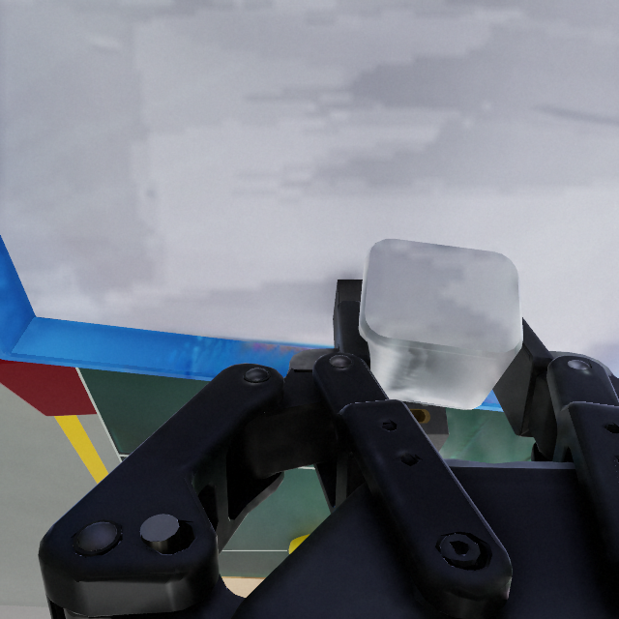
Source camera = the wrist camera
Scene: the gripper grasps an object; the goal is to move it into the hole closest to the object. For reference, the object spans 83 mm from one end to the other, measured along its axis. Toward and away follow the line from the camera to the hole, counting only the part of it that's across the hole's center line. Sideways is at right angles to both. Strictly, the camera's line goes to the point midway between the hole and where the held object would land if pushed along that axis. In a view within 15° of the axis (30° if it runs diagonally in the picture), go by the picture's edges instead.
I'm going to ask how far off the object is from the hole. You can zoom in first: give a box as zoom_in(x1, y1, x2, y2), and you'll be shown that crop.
zoom_in(290, 250, 500, 460)
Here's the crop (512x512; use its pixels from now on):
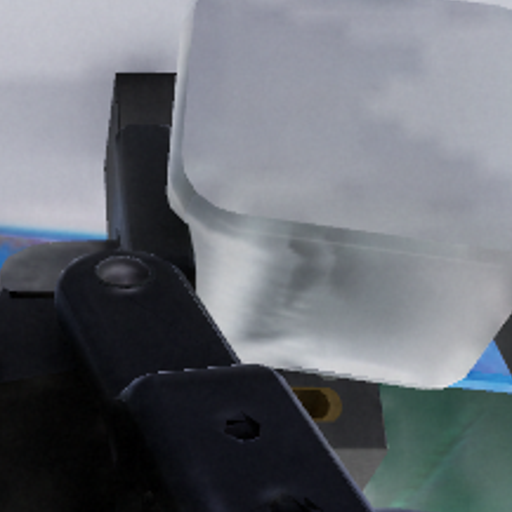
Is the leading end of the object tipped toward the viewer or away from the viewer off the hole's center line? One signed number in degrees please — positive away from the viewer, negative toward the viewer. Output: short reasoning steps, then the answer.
Leading end at [265, 366]
50 mm back along its center line: [324, 235]
If it were straight, that would be at [330, 195]
The difference has a component of 38.4 px toward the viewer
At about 6.95 px/mm, that's 38.4 / 6.95 = 5.5 mm
Its back end leans asin(5.5 / 50) = 6° that way, so its leading end points away from the viewer
Answer: 6
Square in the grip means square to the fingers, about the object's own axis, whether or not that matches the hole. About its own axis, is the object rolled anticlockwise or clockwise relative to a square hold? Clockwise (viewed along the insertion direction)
clockwise
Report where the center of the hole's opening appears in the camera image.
[255, 404]
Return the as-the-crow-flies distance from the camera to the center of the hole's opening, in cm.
23.2 cm
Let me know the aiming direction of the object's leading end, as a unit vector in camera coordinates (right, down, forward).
[0.00, 0.45, 0.89]
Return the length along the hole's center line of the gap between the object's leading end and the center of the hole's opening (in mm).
14.8
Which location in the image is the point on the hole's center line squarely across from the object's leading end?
[270, 366]
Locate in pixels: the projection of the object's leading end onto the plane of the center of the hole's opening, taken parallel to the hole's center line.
[251, 404]
